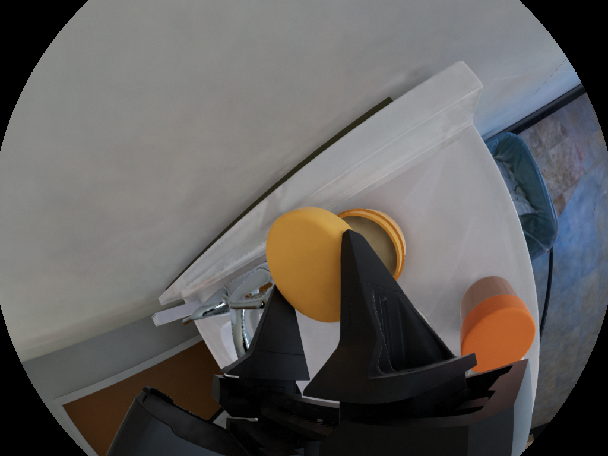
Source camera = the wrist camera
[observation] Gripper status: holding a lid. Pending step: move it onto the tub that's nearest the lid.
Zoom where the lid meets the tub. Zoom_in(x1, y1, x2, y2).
zoom_in(220, 140, 420, 340)
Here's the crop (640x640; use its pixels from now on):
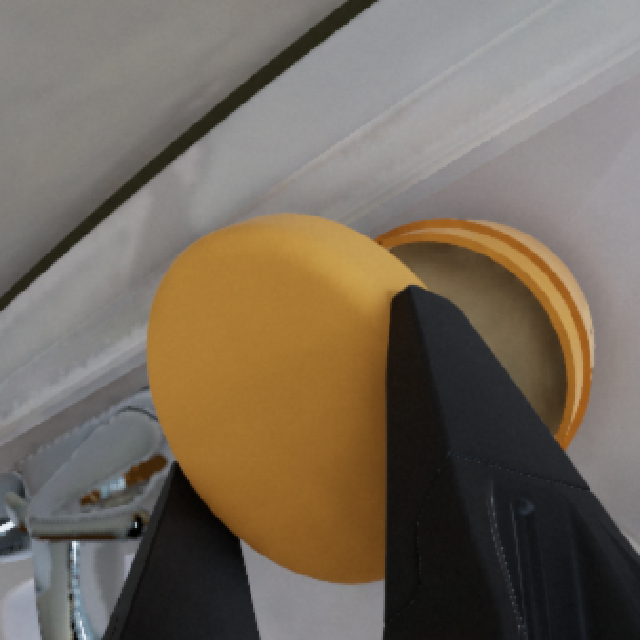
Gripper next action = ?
Tilt the lid's back end 7° right and 7° up in the image, pivoting on its leading end. Shift the lid 12.0 mm right and 4.2 mm down in the image. Then guide it straight on.
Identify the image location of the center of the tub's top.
[431, 378]
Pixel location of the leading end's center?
[313, 398]
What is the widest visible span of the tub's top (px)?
288
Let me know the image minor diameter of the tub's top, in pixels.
258
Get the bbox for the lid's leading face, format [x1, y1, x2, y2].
[183, 214, 485, 556]
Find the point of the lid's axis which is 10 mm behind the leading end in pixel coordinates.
[280, 419]
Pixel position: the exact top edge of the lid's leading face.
[301, 213]
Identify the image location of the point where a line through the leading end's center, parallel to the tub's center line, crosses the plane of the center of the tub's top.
[384, 352]
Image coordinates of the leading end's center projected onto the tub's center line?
[367, 431]
